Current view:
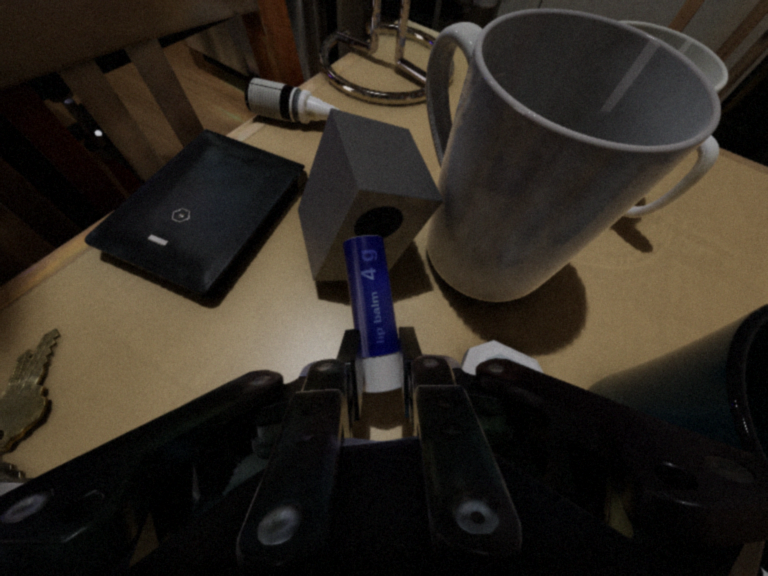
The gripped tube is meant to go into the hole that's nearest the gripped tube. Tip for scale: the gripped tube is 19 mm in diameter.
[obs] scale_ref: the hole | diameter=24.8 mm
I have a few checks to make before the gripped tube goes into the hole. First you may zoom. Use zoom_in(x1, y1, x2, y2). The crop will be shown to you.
zoom_in(200, 140, 460, 400)
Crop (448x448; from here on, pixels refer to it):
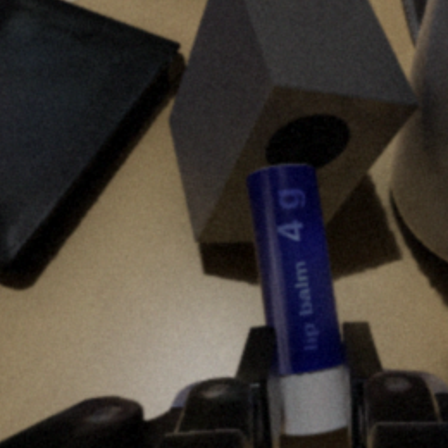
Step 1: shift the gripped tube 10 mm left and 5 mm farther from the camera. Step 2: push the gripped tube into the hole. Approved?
Not yet. That move goes the wrong way. Tilt the gripped tube's rear end 10 degrees right and 20 degrees closer to the camera, pivoting on its leading end. Move the gripped tube 10 mm right and 5 mm farther from the camera. Then push it straight in.
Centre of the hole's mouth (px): (308, 145)
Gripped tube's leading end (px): (280, 173)
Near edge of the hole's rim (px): (300, 117)
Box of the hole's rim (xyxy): [265, 114, 350, 173]
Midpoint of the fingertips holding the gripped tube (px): (310, 360)
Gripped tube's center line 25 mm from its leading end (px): (293, 265)
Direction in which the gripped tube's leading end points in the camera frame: [-0.15, -0.98, 0.11]
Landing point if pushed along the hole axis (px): (272, 146)
